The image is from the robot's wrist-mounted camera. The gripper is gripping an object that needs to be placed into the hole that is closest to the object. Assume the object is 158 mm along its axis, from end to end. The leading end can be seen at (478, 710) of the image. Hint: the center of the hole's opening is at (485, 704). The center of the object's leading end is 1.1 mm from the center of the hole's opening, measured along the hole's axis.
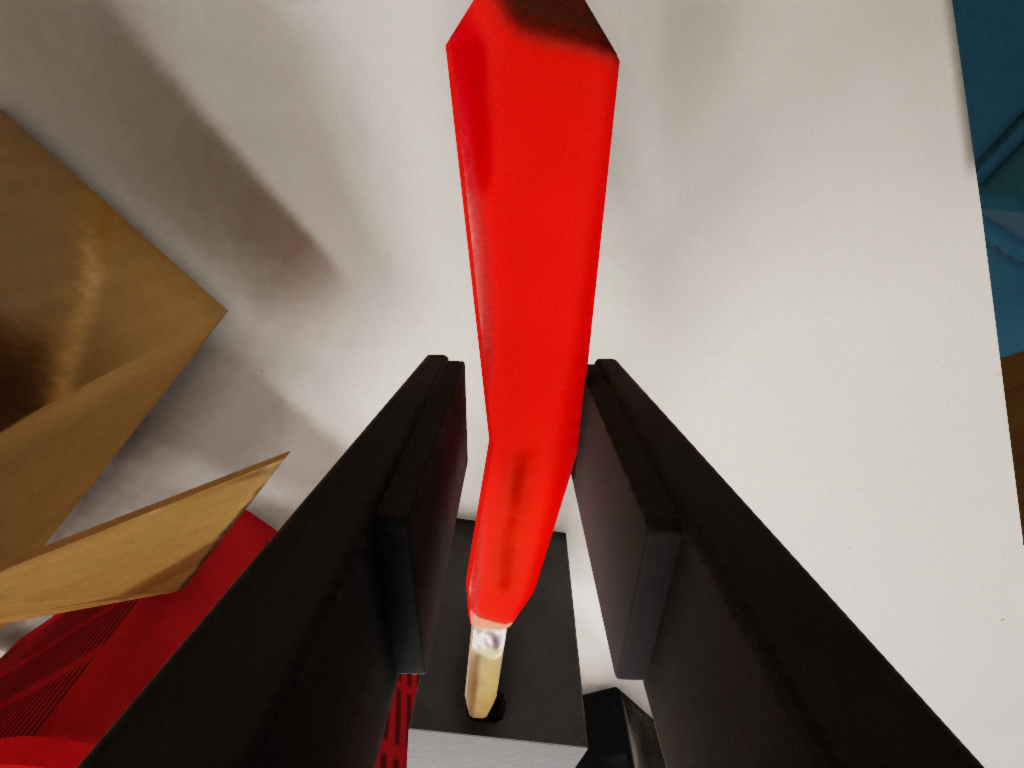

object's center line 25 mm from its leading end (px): (483, 657)
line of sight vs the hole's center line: 20°
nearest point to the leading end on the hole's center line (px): (486, 703)
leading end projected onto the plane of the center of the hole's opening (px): (478, 712)
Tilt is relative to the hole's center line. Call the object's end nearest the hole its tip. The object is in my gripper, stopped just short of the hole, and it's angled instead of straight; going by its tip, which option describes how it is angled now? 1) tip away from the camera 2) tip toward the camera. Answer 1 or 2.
2
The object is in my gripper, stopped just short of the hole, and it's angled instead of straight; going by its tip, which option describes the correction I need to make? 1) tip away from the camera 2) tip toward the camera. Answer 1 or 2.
1
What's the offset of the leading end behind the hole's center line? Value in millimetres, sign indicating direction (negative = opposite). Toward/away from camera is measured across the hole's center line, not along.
-2
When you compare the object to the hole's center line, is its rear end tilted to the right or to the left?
left
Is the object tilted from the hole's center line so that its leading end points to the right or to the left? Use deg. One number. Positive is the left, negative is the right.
-5
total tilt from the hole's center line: 8°
